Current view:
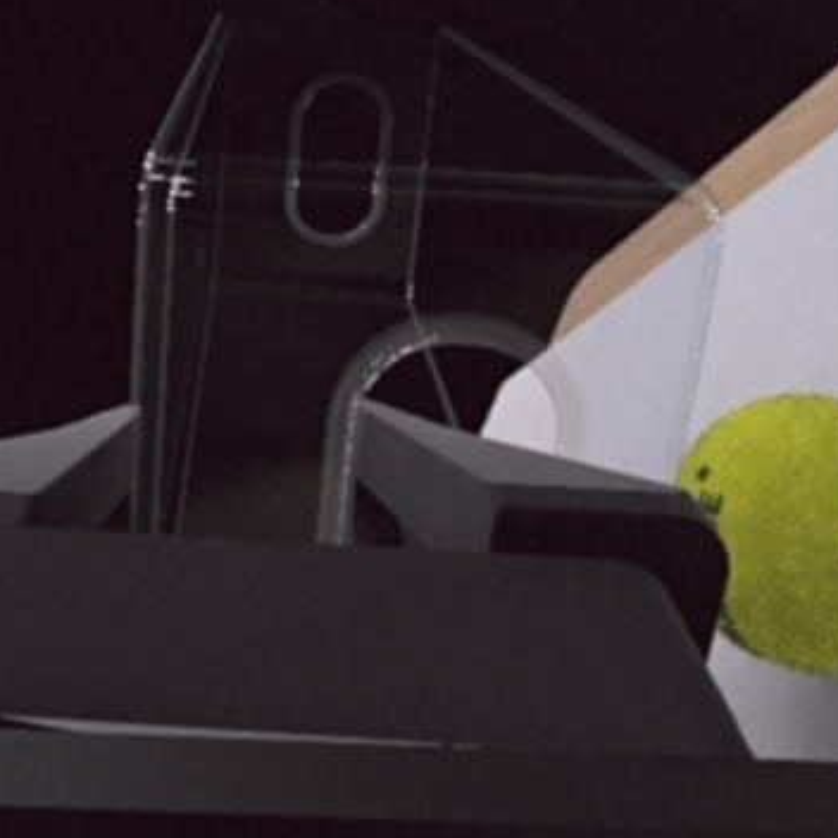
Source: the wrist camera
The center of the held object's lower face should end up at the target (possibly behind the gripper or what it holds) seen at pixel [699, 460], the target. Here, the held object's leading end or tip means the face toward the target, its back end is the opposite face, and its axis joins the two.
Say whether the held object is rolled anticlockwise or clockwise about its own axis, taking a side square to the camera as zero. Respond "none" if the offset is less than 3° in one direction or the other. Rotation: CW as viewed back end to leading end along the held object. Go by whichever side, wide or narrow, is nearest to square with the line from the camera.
Clockwise

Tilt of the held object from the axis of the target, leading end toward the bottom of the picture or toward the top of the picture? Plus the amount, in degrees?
27.8° up

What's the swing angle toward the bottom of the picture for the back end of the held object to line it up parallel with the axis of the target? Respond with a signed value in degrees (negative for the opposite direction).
-27.8

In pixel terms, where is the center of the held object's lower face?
(492, 274)

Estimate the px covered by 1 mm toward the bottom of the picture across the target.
4.1

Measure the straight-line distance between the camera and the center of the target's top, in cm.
30.1 cm

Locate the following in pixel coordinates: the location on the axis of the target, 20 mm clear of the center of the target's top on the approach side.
(630, 417)

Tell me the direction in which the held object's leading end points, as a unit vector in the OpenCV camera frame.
[1.00, 0.07, 0.05]

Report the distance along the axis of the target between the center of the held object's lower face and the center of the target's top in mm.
67.0 mm

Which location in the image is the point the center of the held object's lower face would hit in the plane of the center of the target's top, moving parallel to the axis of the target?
(724, 420)

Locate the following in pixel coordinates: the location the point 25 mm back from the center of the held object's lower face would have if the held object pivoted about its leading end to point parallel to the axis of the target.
(404, 218)

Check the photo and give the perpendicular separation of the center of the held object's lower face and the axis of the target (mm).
11.4
